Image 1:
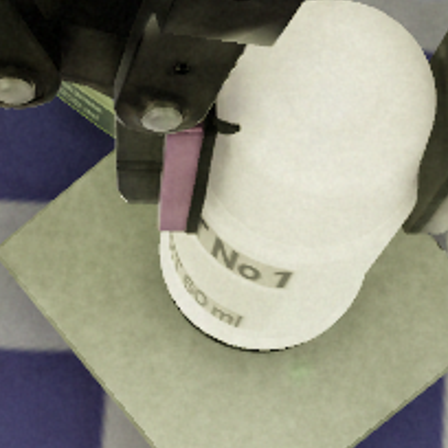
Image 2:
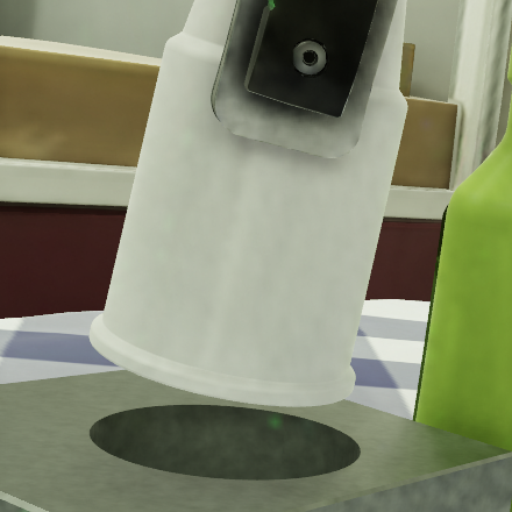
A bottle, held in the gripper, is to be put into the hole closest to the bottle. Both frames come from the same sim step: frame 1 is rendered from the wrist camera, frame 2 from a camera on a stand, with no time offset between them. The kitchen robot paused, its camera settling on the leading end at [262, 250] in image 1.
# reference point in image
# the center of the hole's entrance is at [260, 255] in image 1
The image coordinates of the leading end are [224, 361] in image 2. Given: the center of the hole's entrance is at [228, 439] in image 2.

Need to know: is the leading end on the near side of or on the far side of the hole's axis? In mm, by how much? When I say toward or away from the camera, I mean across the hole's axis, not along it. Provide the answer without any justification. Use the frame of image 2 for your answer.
0.6 mm to the far side
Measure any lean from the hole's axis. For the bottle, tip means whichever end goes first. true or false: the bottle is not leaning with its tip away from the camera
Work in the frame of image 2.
false
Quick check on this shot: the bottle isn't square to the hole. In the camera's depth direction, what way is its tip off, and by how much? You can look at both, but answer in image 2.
Away from the camera, 2.6°
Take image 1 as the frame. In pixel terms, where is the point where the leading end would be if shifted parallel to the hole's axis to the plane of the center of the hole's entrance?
[256, 263]
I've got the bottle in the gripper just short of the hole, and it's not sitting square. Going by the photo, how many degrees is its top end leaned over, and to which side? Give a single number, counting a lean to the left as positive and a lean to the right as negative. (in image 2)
-6.7°
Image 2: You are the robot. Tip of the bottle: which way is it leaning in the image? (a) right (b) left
b
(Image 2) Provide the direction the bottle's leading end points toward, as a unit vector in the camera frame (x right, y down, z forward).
[-0.27, 0.95, 0.19]
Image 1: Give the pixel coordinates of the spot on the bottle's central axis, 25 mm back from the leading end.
[281, 206]
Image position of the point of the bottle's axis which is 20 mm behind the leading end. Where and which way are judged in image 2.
[250, 249]
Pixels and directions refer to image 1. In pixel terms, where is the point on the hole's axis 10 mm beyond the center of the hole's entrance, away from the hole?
[264, 245]
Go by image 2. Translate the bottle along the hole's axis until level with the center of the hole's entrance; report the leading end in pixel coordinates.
[217, 437]
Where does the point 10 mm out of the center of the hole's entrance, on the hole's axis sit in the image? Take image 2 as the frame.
[234, 383]
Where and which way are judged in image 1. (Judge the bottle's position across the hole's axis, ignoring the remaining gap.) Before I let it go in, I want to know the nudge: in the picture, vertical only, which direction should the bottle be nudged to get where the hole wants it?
Up
